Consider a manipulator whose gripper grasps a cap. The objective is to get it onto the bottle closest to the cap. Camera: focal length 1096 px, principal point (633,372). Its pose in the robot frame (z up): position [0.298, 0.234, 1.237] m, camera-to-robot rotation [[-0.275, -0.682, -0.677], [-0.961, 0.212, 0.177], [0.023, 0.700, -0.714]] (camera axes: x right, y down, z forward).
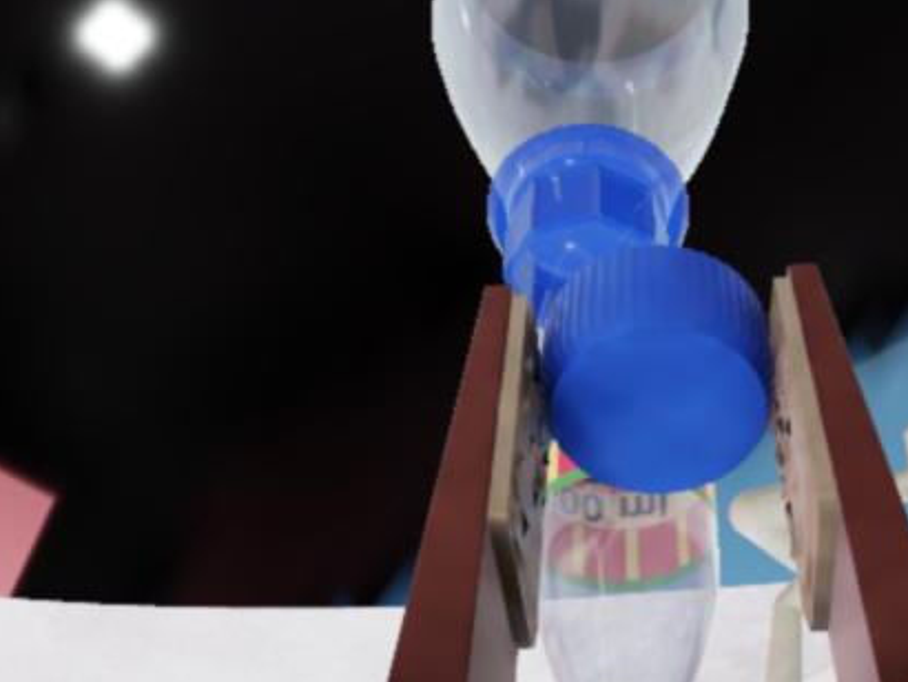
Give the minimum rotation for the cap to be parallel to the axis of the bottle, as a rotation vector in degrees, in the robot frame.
[-1, -7, 0]
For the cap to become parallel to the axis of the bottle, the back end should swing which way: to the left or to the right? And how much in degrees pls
0.9° right
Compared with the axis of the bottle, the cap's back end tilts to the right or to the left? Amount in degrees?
0.9° left
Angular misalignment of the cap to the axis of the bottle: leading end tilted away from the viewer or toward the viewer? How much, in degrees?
6.7° away
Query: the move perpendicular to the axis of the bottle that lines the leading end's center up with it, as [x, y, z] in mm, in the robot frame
[0.5, 9.7, 0.0]
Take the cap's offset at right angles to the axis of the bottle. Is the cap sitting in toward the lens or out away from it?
in
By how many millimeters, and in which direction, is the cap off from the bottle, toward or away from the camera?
2 mm toward the camera
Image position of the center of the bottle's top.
(587,281)
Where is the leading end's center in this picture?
(655,340)
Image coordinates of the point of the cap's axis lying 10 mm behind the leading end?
(657,385)
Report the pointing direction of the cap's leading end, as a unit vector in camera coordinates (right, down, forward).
[-0.01, -0.61, 0.79]
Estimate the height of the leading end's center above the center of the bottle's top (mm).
15
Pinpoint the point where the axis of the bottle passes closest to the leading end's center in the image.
(586,353)
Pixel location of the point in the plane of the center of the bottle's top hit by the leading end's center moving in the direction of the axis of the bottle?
(651,268)
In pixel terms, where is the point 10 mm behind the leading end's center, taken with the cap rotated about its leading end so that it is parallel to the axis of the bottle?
(658,392)
